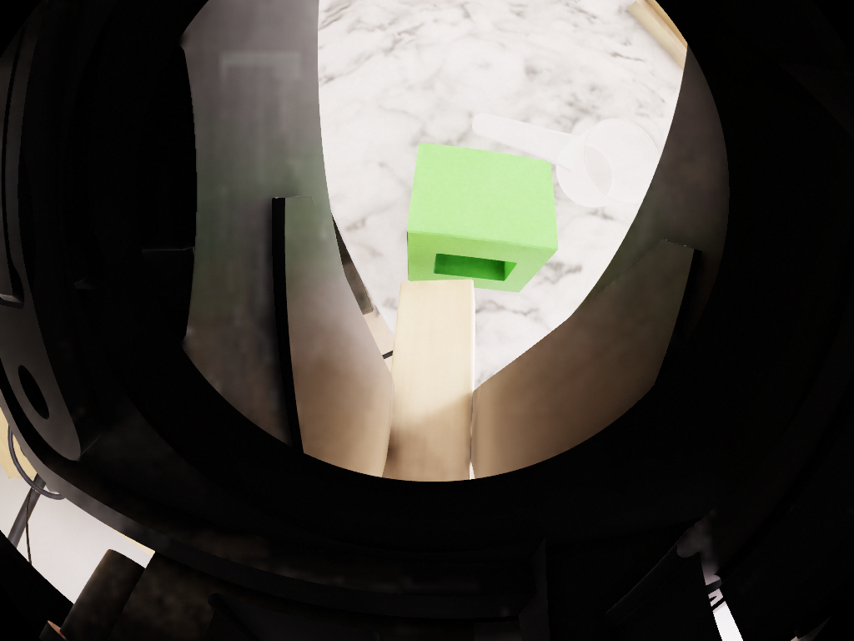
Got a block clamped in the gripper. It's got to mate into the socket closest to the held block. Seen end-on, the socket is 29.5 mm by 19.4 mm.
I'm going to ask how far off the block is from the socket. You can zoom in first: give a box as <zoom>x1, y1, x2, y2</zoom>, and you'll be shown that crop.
<zoom>280, 180, 620, 520</zoom>
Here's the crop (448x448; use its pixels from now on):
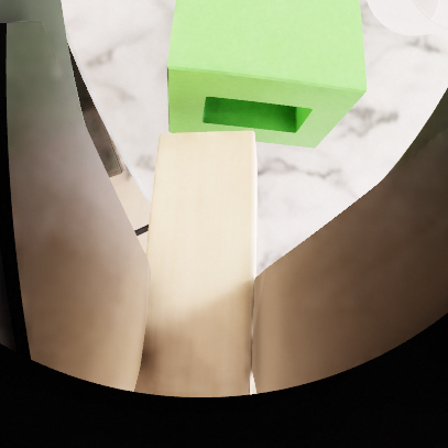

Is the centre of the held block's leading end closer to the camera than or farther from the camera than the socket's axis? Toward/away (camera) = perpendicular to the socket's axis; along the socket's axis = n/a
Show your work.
Leading end at (209, 145), socket at (254, 115)
Gap along the axis ≈ 11.6 mm
Pushed straight in, it lands at (213, 106)
Its miss has a component of 6.1 px closer to the camera
Scale that way ≈ 1.4 px/mm
Offset = 6.1 / 1.4 = 4.4 mm
=> closer

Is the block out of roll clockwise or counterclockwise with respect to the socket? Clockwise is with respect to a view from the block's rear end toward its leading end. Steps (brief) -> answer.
Across its leading end, its midline runs from (164, 147) to (255, 144)
Matched to the socket, that would run from (163, 141) to (255, 149)
So it's rolled about 13° counterclockwise
=> counterclockwise

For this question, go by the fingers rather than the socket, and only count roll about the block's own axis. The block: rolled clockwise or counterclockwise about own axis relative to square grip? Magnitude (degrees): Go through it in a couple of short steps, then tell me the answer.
Across its leading end, its midline runs from (164, 147) to (255, 144)
Square in the fingers, that would run from (163, 142) to (255, 149)
So it's rolled about 12° counterclockwise
=> 12 degrees counterclockwise

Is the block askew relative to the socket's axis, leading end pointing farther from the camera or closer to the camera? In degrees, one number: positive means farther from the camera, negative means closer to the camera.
12

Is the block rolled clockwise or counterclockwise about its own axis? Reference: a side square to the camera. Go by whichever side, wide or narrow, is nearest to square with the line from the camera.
counterclockwise

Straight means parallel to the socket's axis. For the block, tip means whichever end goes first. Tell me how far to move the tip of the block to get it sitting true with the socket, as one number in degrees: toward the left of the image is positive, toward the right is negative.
-2°

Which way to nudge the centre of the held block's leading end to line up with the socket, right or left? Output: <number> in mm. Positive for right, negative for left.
11.9

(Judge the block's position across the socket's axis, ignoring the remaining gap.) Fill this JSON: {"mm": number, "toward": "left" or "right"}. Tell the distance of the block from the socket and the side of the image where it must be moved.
{"mm": 11.9, "toward": "right"}

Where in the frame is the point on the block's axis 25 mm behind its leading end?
(204, 232)

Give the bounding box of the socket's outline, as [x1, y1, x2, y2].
[201, 96, 313, 133]

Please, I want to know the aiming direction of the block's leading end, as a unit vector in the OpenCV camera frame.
[0.06, -0.89, 0.45]

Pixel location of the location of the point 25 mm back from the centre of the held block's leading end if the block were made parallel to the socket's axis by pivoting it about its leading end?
(201, 237)
